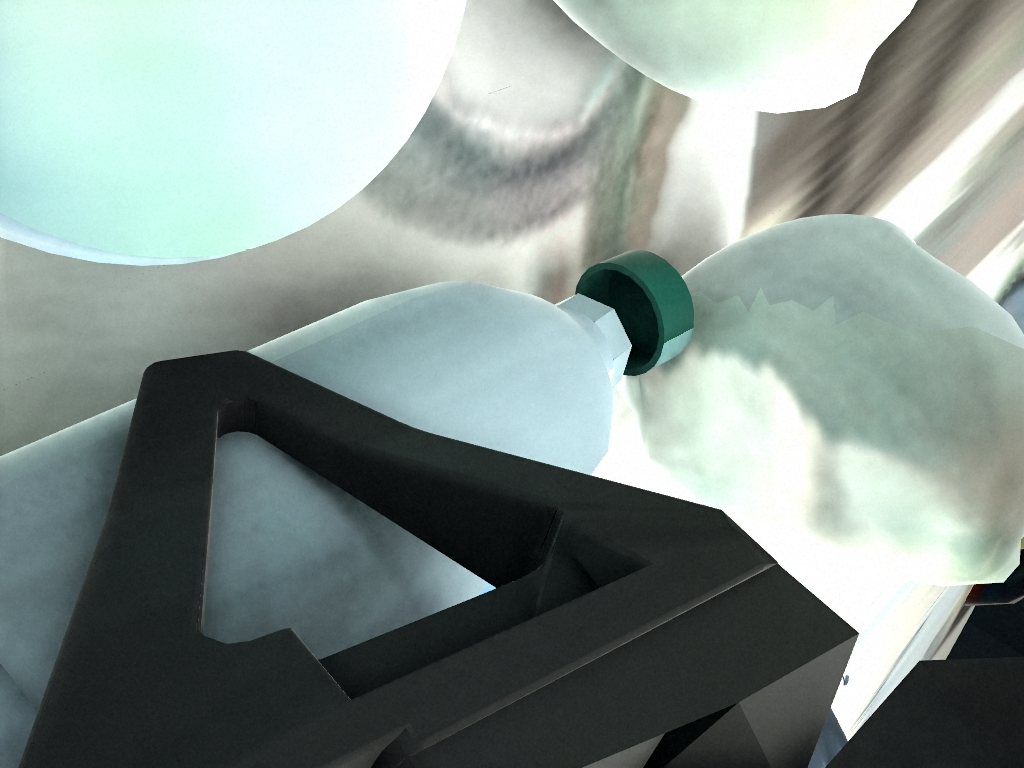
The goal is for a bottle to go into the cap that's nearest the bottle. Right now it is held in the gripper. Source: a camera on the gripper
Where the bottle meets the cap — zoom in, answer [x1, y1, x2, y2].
[340, 100, 740, 500]
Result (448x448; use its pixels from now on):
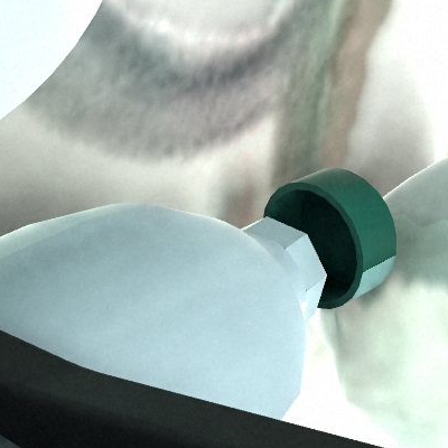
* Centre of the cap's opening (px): [310, 246]
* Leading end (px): [274, 272]
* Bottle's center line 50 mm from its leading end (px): [162, 352]
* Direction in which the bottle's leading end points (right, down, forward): [0.53, -0.37, 0.76]
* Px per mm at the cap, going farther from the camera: 2.7
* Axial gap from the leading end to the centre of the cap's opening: 11.9 mm
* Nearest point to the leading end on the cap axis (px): [277, 262]
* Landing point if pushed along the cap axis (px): [306, 256]
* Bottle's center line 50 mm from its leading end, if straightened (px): [115, 349]
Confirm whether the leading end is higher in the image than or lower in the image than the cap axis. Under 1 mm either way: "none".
Lower
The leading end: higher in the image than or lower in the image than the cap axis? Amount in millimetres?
Lower, 1.8 mm
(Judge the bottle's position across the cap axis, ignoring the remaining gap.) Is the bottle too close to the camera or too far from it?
Too far
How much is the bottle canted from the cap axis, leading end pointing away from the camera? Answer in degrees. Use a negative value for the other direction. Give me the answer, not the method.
15.9
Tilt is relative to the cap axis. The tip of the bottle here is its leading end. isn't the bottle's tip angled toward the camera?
no
